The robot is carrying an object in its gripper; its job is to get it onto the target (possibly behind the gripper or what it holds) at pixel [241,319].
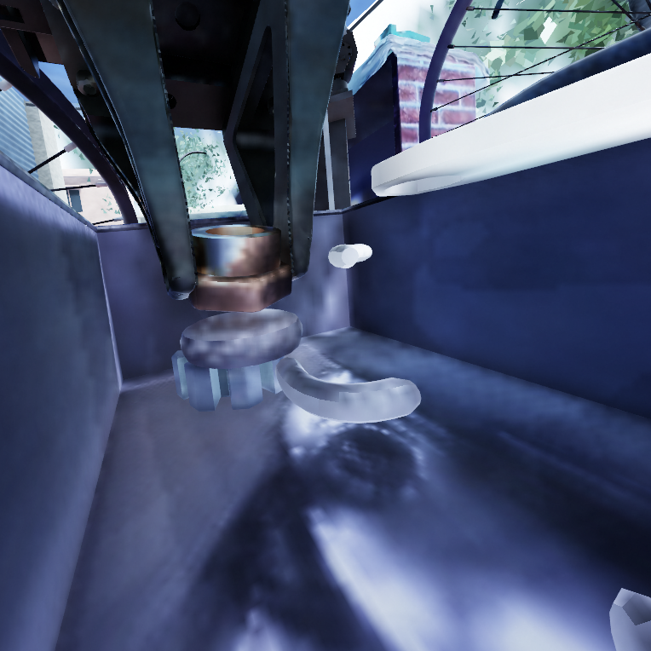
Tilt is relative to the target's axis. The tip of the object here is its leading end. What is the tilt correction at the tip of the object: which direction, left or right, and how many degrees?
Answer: Right, 4°

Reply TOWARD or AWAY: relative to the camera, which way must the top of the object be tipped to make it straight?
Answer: AWAY

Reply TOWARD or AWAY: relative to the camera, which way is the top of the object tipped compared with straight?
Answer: TOWARD
